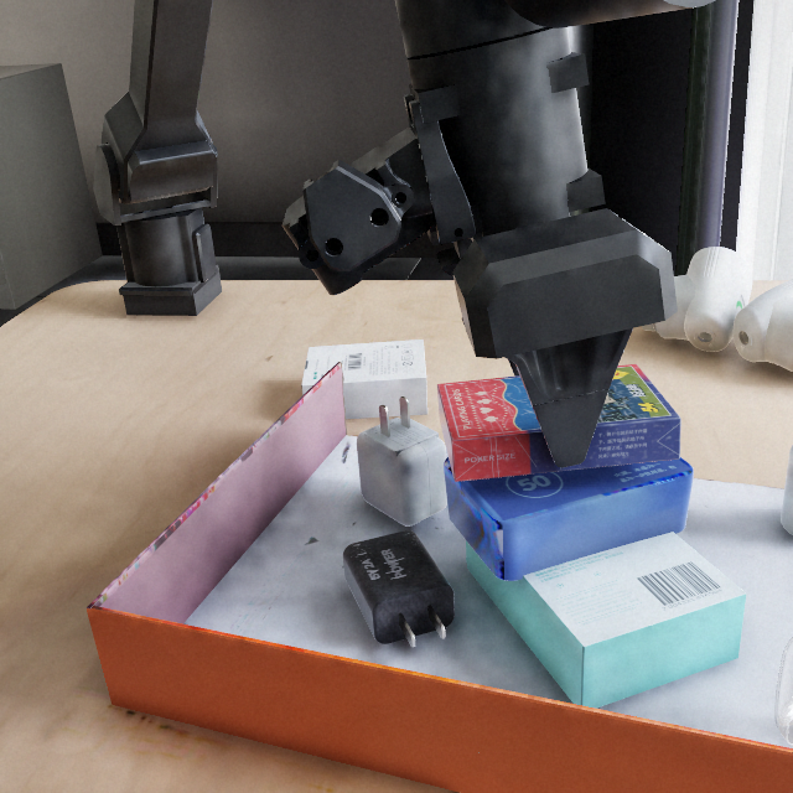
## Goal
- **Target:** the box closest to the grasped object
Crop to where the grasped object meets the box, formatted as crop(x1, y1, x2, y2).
crop(353, 270, 793, 710)
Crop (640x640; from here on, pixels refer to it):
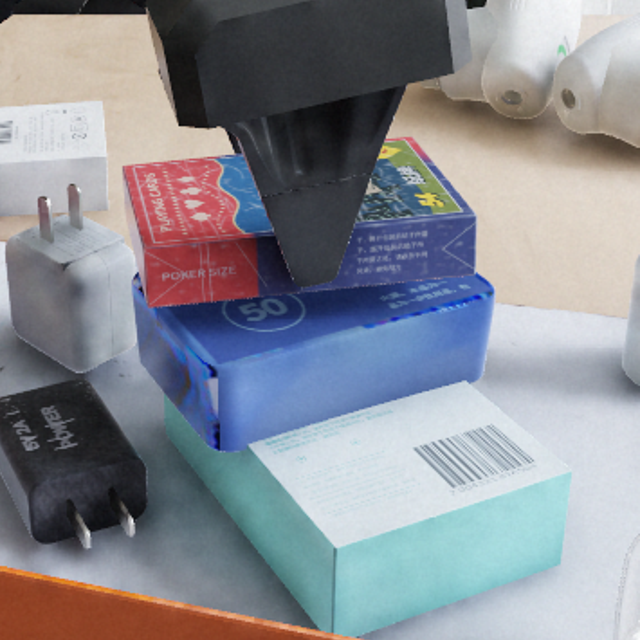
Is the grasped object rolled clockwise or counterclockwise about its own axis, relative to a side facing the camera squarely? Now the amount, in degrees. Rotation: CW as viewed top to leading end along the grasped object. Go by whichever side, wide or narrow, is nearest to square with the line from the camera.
counterclockwise, 11.2°
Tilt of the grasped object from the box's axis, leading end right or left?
right
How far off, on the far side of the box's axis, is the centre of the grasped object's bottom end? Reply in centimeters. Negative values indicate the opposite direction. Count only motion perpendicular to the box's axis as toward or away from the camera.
0.5
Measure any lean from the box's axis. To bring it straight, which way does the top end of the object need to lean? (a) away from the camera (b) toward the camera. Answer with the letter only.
b
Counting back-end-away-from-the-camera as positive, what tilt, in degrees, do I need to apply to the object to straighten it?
-2.9 degrees
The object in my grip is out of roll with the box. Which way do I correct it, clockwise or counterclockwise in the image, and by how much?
Counterclockwise, by 17.5°.
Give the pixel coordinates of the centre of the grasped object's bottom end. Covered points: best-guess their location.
[289, 246]
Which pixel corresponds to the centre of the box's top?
[309, 280]
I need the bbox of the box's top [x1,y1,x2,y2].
[122, 205, 508, 371]
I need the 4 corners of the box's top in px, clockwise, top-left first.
[122, 270], [389, 205], [508, 290], [212, 371]
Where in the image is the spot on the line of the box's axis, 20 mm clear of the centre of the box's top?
[310, 218]
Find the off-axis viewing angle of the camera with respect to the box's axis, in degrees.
60.3°
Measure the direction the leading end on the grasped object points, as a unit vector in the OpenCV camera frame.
[0.08, 0.92, 0.38]
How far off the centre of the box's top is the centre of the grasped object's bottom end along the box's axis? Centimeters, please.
0.8 cm
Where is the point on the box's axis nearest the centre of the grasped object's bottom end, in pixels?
[309, 255]
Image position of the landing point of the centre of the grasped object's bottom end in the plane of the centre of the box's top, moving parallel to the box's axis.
[289, 271]
